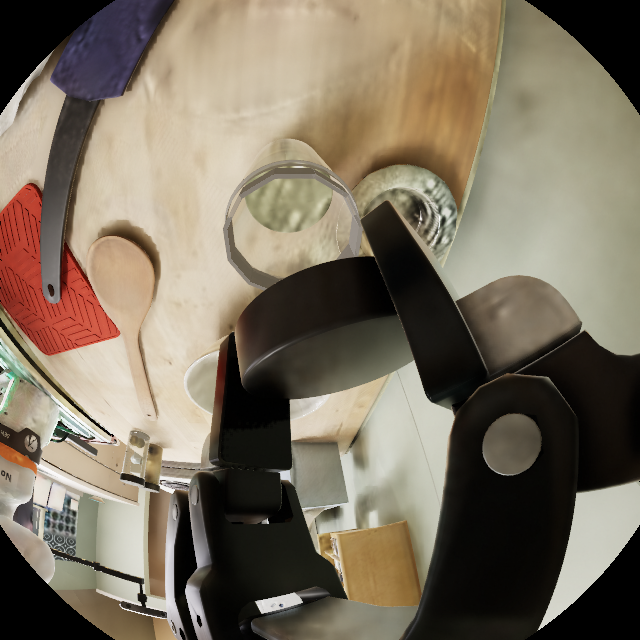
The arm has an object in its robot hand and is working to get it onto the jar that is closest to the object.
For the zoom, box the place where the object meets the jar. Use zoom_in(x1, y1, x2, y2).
zoom_in(170, 70, 530, 430)
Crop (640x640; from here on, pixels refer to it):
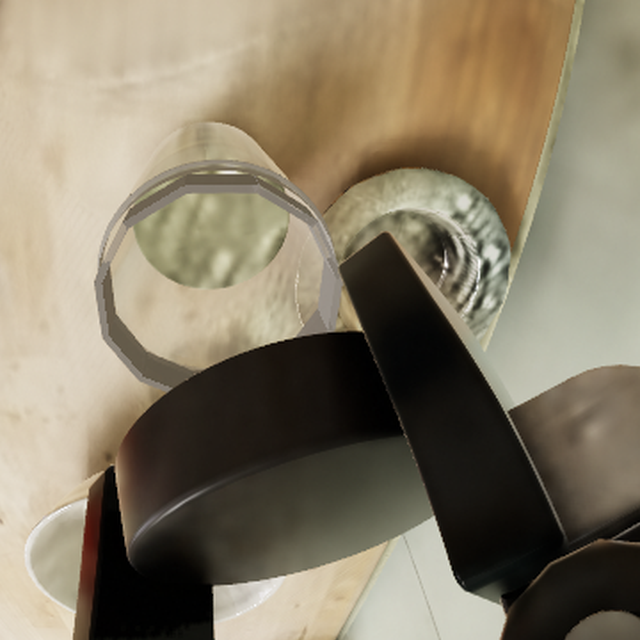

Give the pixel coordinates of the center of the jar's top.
(219, 305)

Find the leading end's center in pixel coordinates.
(291, 451)

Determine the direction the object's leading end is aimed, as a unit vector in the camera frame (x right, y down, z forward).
[-0.25, -0.85, 0.46]

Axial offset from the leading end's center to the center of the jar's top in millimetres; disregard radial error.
26.3 mm

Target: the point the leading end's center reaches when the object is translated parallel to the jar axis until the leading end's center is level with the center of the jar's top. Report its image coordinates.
(265, 353)

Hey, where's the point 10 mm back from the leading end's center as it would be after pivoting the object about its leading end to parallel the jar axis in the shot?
(304, 504)

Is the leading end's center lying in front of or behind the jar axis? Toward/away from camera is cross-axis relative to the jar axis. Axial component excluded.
Behind

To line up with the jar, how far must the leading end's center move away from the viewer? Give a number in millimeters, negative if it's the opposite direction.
-11.9

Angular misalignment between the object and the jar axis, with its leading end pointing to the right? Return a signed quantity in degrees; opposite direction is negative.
-4

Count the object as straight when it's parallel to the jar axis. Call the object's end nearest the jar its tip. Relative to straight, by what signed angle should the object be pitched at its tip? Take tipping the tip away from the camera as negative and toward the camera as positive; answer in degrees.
-18°

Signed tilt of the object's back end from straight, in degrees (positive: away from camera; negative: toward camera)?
+18°
